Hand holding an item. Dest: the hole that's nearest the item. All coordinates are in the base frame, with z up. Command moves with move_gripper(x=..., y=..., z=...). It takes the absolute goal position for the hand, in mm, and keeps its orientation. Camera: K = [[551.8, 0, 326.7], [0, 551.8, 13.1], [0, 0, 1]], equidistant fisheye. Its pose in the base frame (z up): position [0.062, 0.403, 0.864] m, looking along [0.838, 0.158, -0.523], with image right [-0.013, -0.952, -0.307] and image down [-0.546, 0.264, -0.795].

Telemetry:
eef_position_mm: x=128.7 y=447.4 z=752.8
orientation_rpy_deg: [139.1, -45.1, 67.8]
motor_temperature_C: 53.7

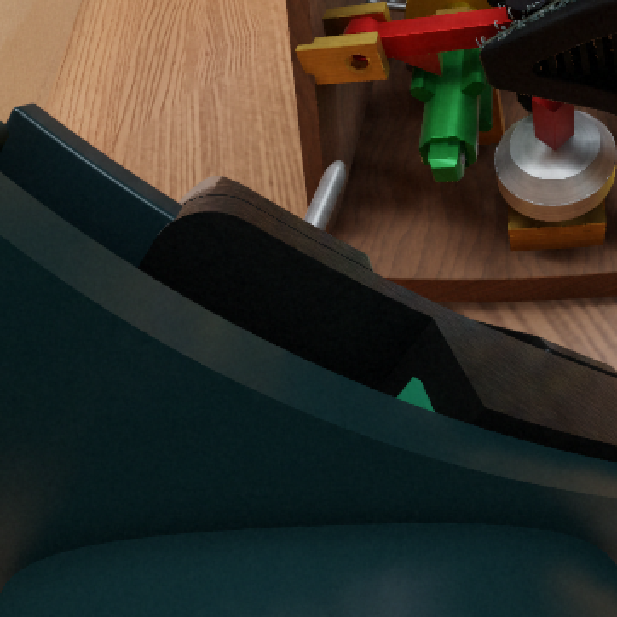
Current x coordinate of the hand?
128.7 mm

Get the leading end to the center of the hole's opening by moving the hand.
move_gripper(x=167.5, y=439.3, z=755.1)

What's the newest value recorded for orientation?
[139.1, -45.1, 67.8]
